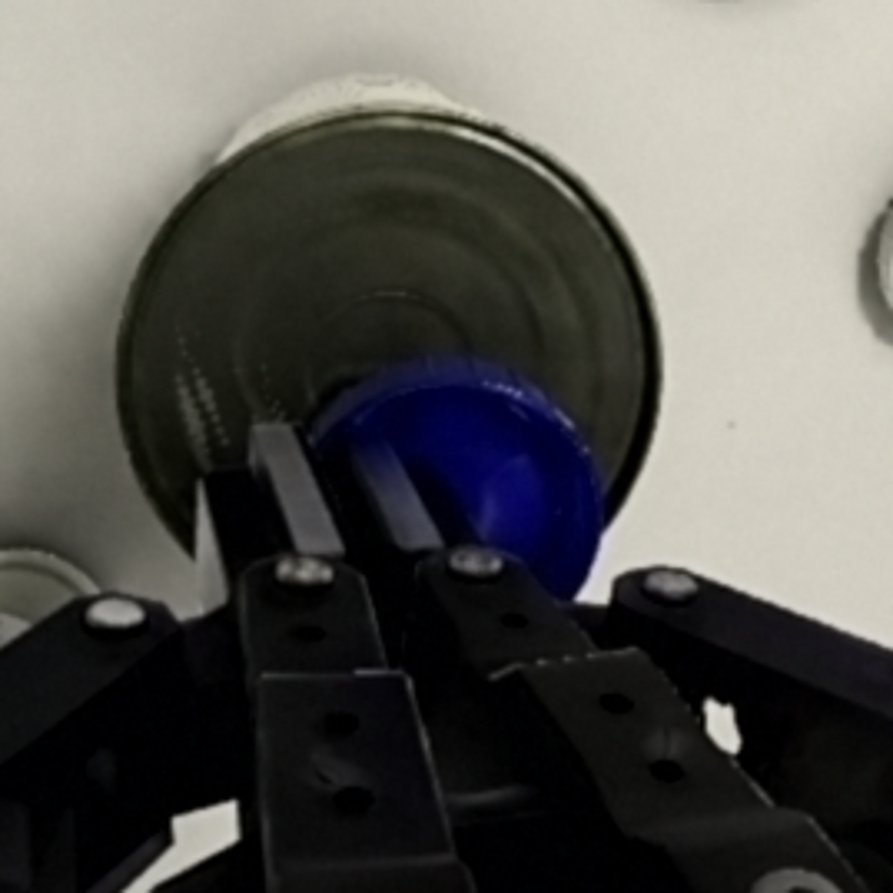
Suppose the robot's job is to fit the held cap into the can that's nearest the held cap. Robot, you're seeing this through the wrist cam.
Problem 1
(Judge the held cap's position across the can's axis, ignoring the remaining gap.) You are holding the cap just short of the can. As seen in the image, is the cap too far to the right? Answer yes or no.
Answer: Yes

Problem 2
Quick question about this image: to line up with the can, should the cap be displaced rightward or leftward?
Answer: It should be displaced leftward.

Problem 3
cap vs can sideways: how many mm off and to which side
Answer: 4.0 mm, right

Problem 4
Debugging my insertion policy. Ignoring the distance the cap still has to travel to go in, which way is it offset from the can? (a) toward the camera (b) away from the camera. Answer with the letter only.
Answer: b

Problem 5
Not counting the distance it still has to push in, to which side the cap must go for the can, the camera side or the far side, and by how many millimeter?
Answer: To the camera side, 13.6 mm.
